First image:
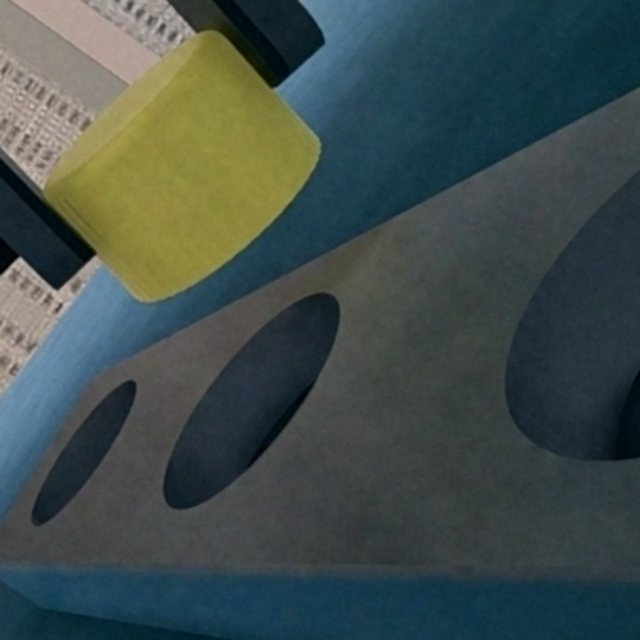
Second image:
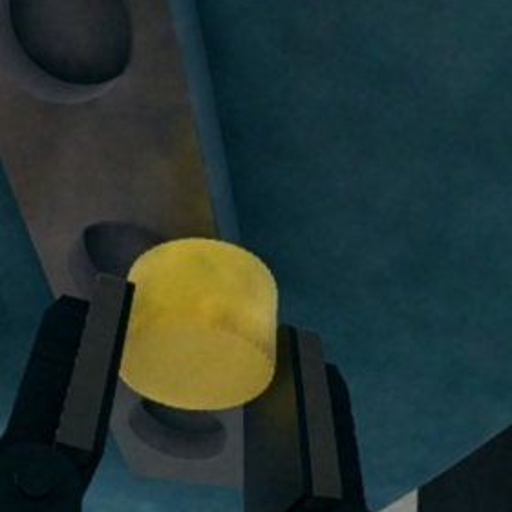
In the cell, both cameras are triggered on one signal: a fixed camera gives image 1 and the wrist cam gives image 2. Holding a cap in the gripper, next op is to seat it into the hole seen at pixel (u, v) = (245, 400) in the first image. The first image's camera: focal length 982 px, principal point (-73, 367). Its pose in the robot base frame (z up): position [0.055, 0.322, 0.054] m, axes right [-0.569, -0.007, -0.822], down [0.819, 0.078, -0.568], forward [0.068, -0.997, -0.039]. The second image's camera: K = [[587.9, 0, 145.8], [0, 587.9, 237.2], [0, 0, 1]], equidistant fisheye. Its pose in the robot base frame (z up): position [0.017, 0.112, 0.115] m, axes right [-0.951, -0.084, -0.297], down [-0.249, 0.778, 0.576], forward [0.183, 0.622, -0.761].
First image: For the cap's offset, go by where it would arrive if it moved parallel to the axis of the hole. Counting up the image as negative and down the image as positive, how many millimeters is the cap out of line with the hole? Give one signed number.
-16.4 mm

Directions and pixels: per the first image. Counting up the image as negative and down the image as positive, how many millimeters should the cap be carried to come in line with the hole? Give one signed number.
+16.4 mm

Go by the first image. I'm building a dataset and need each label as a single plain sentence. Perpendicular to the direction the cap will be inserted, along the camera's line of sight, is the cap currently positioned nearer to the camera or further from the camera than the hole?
It is positioned further from the camera.

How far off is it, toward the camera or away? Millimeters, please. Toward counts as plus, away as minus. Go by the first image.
-15.7 mm

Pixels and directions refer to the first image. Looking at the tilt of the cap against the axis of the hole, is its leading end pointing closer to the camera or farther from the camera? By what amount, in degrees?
6° farther

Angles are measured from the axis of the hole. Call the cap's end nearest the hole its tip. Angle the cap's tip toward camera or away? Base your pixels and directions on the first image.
toward

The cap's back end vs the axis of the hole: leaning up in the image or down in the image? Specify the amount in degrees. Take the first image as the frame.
10° up
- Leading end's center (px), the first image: (223, 220)
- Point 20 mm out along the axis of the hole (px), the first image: (109, 305)
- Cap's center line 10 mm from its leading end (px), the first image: (172, 166)
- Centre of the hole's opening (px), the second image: (128, 276)
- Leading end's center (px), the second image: (201, 290)
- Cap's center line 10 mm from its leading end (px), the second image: (197, 330)
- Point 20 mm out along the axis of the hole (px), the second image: (98, 335)
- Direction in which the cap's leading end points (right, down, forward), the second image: [0.15, -0.70, 0.70]
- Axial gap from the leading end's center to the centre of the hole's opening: 12.1 mm
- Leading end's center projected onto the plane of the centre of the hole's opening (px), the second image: (214, 254)
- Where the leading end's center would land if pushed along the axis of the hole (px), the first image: (298, 273)
